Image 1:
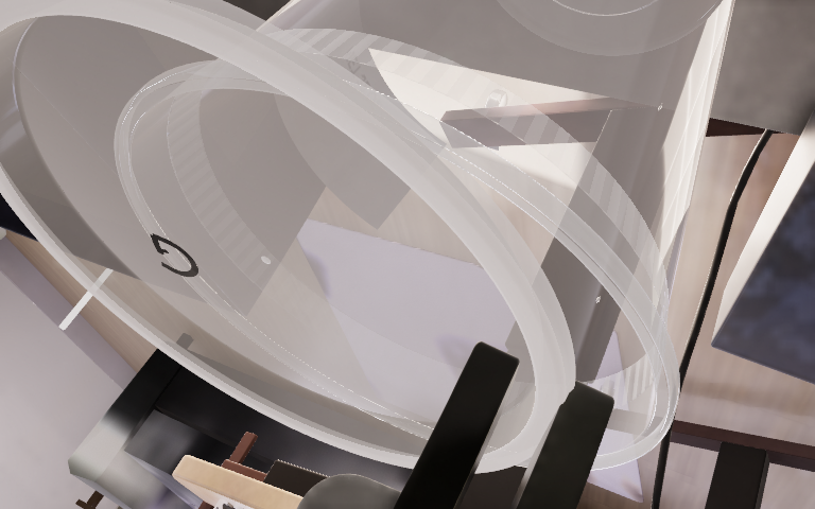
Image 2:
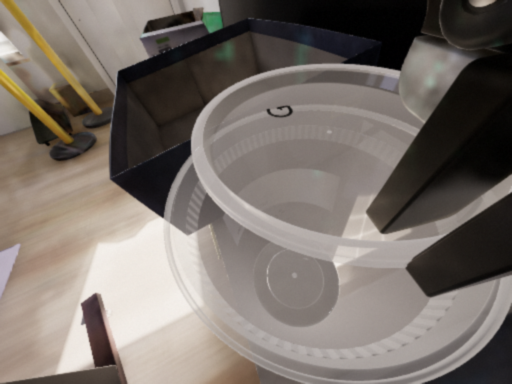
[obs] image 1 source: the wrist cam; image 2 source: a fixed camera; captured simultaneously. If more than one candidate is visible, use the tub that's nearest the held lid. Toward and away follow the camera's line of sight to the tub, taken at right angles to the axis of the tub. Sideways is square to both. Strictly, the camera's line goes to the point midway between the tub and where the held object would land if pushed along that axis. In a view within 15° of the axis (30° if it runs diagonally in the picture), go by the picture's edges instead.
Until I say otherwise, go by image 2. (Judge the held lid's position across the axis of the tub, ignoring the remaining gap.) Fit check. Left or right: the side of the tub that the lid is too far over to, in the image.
Right
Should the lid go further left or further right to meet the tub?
left
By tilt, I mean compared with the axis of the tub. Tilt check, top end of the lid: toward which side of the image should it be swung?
Left
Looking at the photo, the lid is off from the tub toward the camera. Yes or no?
No
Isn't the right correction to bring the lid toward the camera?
Yes
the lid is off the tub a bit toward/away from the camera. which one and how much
away, 23 mm
